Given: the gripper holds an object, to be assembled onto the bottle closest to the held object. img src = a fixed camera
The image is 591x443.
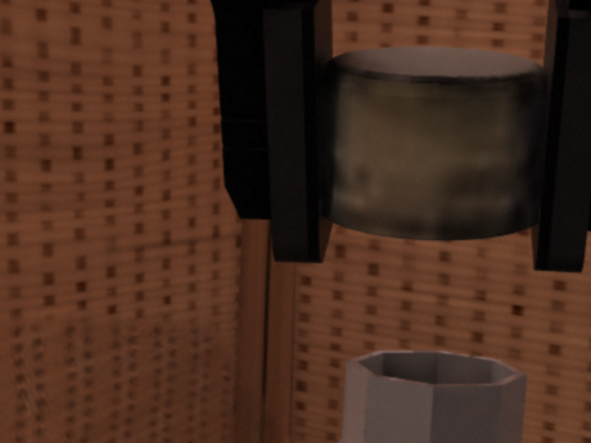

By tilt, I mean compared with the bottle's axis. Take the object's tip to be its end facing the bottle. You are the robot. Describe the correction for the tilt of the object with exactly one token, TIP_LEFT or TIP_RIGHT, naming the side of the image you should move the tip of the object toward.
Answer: TIP_LEFT

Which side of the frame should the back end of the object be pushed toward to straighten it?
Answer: Right

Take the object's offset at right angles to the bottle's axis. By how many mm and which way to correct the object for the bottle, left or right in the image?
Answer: 2.1 mm right

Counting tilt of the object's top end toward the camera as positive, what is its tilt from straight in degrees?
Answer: 10°
